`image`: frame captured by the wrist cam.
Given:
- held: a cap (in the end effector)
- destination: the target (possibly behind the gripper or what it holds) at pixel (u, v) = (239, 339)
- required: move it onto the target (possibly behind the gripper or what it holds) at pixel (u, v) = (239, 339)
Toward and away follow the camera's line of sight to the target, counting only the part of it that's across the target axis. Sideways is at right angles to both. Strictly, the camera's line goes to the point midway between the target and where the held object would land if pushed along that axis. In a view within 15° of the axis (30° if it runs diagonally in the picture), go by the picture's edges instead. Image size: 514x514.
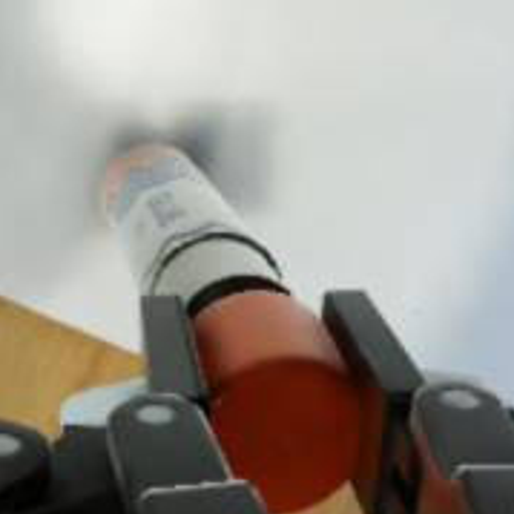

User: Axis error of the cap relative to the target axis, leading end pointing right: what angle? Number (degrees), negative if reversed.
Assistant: 5

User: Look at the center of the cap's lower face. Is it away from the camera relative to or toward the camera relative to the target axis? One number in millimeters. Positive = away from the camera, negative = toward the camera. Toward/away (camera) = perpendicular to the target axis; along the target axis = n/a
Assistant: 1

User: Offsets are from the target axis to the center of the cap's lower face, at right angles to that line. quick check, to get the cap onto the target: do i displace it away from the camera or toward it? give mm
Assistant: toward the camera, 1 mm

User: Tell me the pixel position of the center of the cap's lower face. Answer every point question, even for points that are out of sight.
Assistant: [253, 367]

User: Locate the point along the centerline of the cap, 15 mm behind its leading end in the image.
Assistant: [269, 411]

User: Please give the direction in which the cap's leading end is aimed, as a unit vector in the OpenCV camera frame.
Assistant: [0.02, -0.34, 0.94]

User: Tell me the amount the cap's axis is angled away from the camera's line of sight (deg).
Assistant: 29

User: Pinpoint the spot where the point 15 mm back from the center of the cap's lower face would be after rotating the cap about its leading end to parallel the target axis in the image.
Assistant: [276, 407]

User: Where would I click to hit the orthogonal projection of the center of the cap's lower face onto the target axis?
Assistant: [251, 359]

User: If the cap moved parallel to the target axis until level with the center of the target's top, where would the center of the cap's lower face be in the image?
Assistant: [241, 347]
